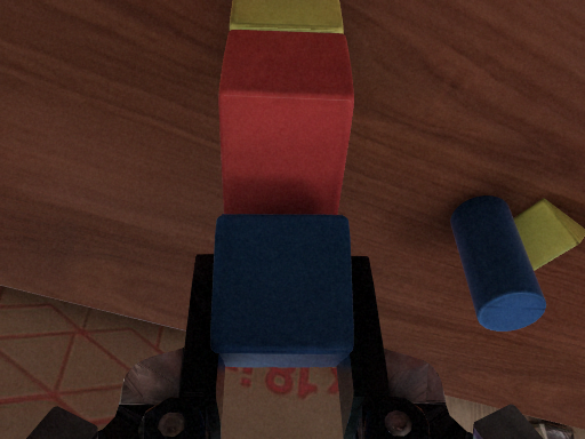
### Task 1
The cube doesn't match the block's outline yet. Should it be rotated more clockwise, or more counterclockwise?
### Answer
It should be rotated more clockwise.
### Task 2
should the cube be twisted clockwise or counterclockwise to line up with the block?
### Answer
clockwise
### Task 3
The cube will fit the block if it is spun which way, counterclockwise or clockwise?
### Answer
clockwise
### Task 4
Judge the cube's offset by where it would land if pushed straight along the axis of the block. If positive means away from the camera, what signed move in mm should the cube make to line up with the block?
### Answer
-4.3 mm
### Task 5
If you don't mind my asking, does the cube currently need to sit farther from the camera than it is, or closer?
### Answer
closer
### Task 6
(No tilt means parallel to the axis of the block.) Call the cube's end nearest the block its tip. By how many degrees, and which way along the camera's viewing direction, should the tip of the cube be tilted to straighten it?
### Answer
24° away from the camera
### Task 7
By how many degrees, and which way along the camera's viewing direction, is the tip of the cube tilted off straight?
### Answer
24° toward the camera
